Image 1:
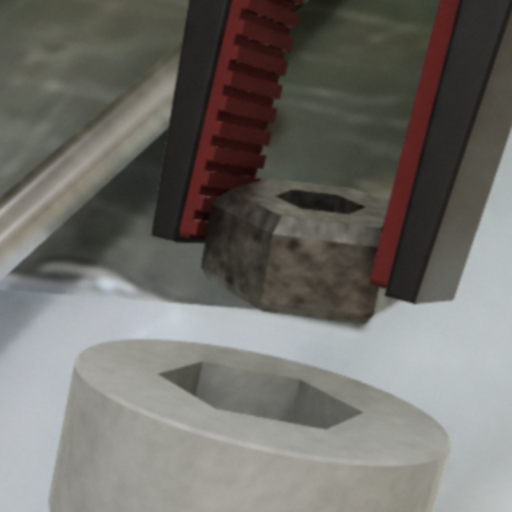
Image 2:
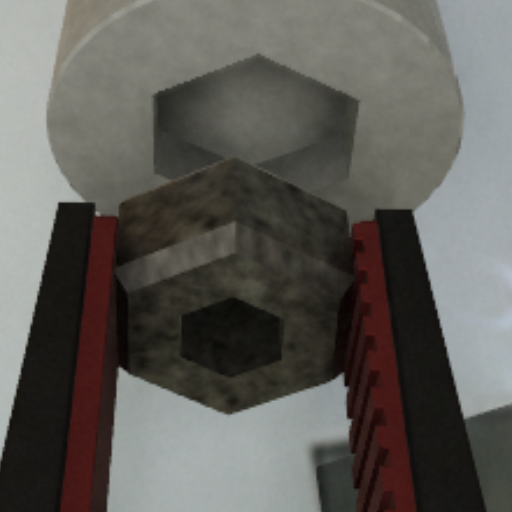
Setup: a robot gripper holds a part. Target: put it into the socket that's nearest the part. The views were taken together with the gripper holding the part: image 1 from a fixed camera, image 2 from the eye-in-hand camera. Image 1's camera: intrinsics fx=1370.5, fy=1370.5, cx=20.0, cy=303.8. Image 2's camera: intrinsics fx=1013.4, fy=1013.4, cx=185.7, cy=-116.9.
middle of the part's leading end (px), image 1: [303, 291]
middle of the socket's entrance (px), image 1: [260, 393]
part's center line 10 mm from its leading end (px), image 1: [314, 233]
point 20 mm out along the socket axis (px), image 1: [285, 280]
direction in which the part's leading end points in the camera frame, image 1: [-0.11, 0.94, 0.32]
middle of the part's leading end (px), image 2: [230, 243]
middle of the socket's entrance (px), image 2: [253, 138]
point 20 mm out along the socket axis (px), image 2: [256, 250]
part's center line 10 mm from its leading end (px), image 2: [231, 302]
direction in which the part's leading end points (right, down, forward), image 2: [0.03, -0.46, 0.89]
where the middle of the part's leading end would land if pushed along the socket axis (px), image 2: [230, 137]
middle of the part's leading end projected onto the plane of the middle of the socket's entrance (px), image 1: [279, 399]
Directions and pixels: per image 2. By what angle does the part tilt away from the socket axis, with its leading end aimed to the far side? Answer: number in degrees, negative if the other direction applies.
7.4
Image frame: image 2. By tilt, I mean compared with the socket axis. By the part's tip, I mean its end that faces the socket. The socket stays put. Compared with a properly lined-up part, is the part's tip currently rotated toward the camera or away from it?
The tip is rotated 7.4° away from the camera.
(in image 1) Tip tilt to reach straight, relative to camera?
7.0° toward the camera.
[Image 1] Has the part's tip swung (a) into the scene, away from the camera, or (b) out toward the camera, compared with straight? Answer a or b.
a
